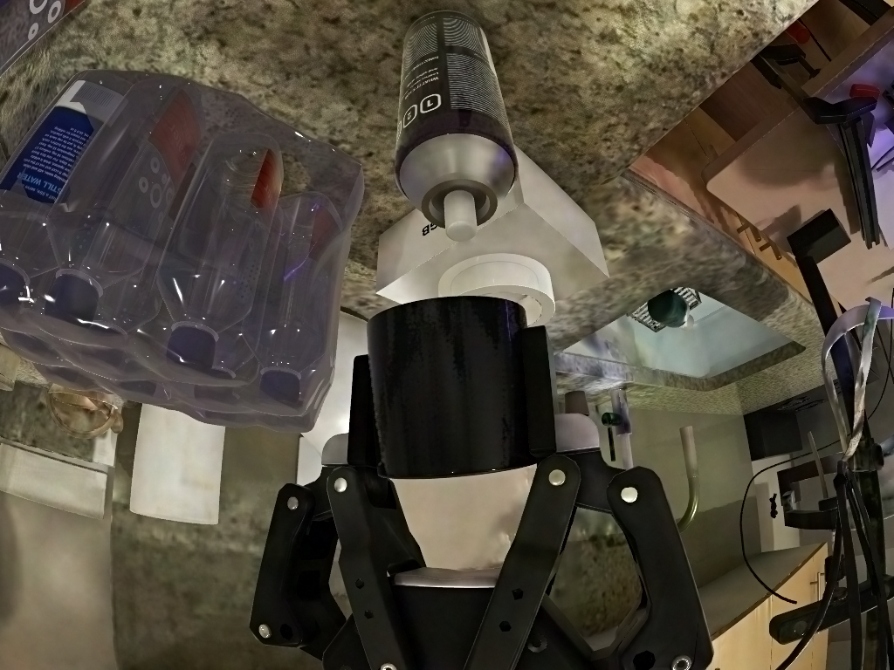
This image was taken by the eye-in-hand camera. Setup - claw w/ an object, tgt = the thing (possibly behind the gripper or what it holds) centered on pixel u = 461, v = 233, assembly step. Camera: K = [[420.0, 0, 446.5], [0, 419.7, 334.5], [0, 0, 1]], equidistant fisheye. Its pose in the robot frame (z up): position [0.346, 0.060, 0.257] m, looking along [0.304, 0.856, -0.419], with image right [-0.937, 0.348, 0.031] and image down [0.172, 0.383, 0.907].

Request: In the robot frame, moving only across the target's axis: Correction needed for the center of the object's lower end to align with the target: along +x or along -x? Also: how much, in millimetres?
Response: 6 mm -x
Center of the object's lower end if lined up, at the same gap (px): [466, 322]
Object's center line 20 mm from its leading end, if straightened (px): [448, 380]
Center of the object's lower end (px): [446, 322]

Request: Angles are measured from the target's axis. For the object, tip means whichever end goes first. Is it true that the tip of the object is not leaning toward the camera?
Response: No

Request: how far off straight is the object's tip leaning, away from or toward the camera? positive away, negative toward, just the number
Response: -11.2°

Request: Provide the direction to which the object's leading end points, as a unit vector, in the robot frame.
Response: [-0.01, -0.20, -0.98]
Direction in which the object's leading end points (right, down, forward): [-0.09, -0.97, 0.24]

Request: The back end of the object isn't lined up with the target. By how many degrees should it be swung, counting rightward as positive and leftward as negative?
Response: -2.9°

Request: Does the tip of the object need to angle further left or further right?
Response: Further right
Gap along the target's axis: 37 mm
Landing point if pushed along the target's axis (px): [443, 233]

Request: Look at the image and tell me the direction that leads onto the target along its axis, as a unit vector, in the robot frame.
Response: [0.00, 0.00, -1.00]
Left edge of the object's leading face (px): [368, 329]
